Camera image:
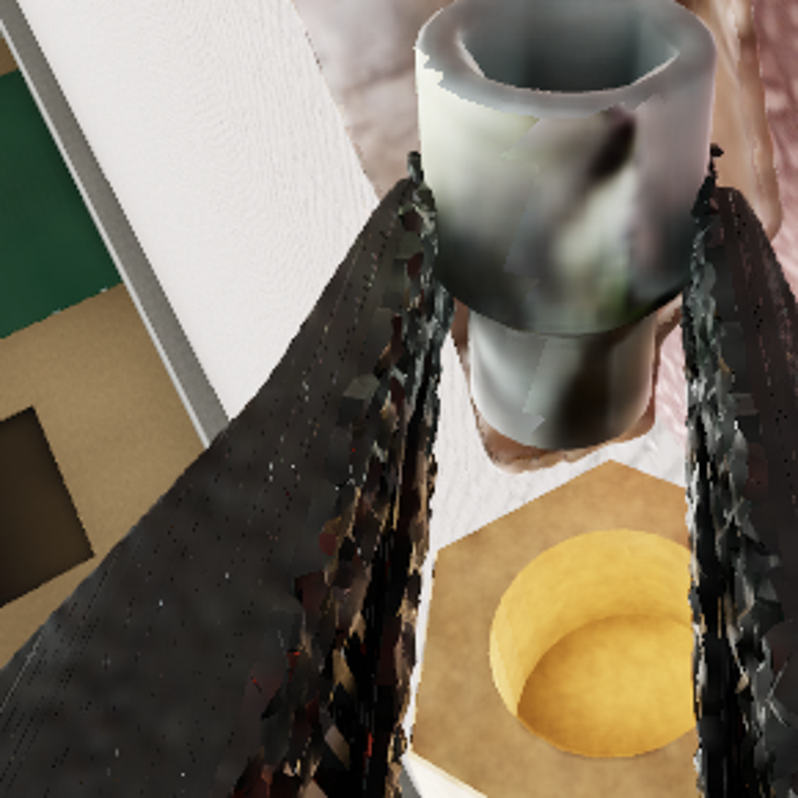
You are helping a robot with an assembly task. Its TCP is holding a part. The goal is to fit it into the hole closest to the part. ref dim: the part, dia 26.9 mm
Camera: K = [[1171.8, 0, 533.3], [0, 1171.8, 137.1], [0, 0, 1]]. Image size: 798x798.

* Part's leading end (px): (561,387)
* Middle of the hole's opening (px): (611,633)
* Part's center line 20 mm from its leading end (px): (563,239)
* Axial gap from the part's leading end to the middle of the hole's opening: 43 mm
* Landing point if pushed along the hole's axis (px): (608,617)
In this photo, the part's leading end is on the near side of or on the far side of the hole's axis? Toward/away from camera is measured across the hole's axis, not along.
Far side
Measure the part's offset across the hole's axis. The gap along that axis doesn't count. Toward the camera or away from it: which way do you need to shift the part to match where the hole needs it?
Toward
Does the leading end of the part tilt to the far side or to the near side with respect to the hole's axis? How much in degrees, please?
1° to the near side
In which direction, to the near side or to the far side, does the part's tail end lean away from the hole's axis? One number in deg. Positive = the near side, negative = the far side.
-1
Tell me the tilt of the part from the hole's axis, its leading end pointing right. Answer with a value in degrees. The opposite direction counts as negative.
-9
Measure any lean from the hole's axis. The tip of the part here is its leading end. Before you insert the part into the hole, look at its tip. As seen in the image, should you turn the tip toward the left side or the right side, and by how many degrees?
The right side, 9 degrees
